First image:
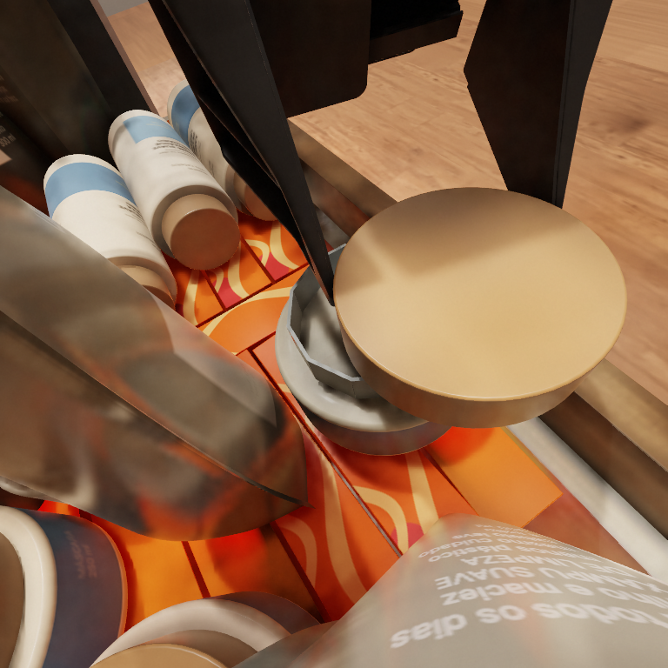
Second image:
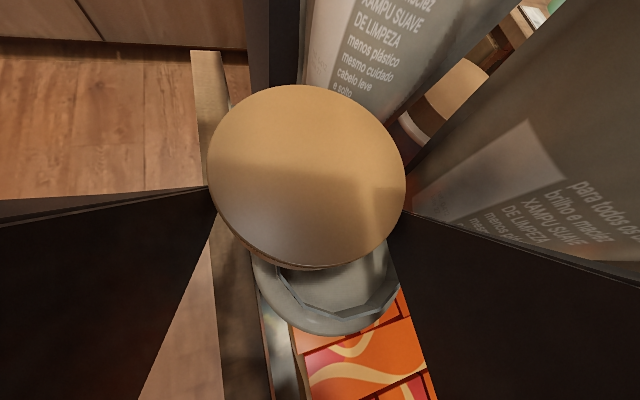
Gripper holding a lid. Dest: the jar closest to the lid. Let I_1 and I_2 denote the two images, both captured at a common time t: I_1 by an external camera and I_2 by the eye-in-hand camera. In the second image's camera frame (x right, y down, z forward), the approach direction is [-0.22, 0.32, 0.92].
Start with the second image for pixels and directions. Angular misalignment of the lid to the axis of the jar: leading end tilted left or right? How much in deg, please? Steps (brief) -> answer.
Leading end at (307, 183)
10 mm back along its center line: (311, 173)
If it were straight, that would be at (311, 173)
The difference has a component of 0.2 px right
At about 2.37 px/mm, that's 0.2 / 2.37 = 0.1 mm
Its back end leans asin(0.1 / 10) = 1° that way, so its leading end points left
So: Left, 1°
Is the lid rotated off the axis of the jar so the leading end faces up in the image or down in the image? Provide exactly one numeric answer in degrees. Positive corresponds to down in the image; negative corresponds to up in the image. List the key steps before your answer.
Leading end at (307, 183)
10 mm back along its center line: (311, 173)
If it were straight, that would be at (311, 173)
The difference has a component of 0.1 px up in the image
At about 2.17 px/mm, that's 0.1 / 2.17 = 0.0 mm
Its back end leans asin(0.0 / 10) = 0° that way
So: 0
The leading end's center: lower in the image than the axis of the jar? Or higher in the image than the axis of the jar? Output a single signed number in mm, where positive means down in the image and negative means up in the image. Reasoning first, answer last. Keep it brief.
Leading end at (307, 183), jar at (344, 241)
Gap along the axis ≈ 10.7 mm
Pushed straight on, it lands at (304, 191)
Its miss has a component of 47.8 px up in the image
Scale that way ≈ 1.95 px/mm
Offset = 47.8 / 1.95 = 24.5 mm
So: -24.5
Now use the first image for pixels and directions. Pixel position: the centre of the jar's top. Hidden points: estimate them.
(372, 300)
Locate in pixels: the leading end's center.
(457, 312)
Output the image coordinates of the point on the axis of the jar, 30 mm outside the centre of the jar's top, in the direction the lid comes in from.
(366, 241)
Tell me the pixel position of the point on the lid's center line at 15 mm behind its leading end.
(464, 282)
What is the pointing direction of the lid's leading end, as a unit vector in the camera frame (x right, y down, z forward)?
[0.16, 0.53, 0.83]
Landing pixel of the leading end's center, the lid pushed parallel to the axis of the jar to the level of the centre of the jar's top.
(453, 330)
